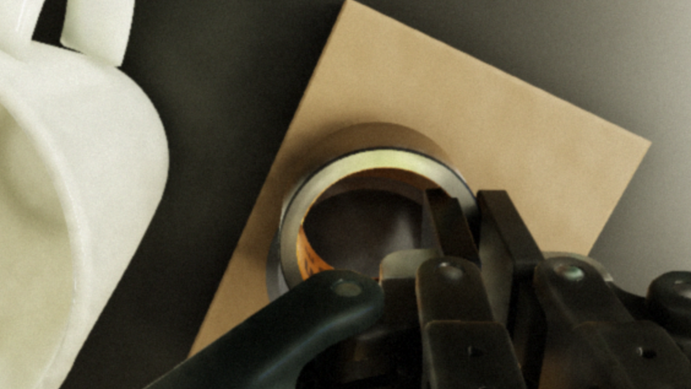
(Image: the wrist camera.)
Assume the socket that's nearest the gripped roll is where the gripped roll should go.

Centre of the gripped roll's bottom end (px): x=373, y=210
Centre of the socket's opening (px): x=368, y=277
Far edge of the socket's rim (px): x=374, y=360
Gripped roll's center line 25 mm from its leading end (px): x=379, y=247
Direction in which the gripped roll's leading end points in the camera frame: [0.00, -0.33, 0.94]
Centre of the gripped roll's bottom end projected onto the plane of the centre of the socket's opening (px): x=373, y=206
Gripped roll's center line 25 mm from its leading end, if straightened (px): x=376, y=237

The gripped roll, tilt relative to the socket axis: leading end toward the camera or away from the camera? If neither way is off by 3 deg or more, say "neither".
Toward

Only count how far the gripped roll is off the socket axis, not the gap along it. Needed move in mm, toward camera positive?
-19.6 mm

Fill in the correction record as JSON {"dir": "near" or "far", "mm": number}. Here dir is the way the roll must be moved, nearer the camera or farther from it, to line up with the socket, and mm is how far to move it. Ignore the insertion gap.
{"dir": "far", "mm": 19.6}

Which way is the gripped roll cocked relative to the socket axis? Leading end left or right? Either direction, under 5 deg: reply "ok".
ok
